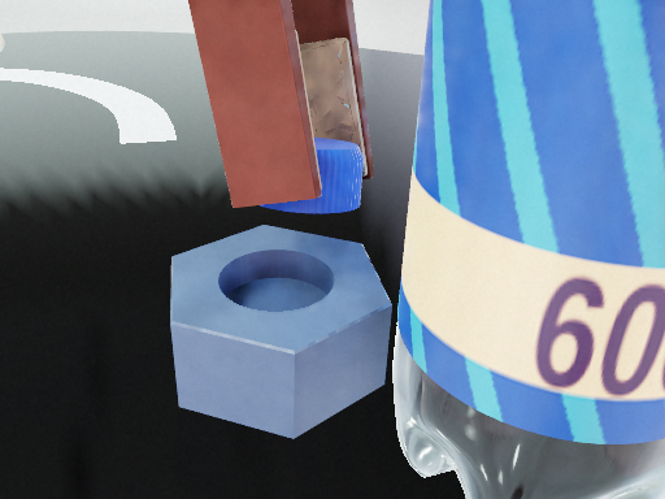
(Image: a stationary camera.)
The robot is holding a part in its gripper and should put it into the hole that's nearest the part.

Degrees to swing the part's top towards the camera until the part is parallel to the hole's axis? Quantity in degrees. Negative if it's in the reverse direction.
13.6
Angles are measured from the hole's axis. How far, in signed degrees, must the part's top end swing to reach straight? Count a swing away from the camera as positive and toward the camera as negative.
-13.6°
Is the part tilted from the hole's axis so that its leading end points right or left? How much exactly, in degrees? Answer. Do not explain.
left, 2.5°
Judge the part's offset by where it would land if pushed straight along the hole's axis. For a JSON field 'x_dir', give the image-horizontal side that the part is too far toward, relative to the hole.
right
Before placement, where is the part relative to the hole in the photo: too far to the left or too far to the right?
It's too far to the right.
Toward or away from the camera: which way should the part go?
Toward the camera
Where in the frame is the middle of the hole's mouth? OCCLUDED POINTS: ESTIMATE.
(276, 278)
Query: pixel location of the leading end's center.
(304, 200)
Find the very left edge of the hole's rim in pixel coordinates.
(218, 278)
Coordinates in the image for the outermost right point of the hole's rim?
(334, 278)
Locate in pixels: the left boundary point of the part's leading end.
(249, 197)
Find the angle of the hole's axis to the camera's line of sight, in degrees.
57.9°
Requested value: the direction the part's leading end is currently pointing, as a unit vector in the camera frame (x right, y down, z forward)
[-0.07, 0.96, 0.27]
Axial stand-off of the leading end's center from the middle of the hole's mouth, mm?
16.7 mm
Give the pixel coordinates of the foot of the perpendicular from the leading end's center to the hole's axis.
(276, 223)
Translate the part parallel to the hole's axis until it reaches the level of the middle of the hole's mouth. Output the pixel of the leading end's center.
(303, 253)
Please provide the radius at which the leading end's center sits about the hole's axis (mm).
15.4 mm
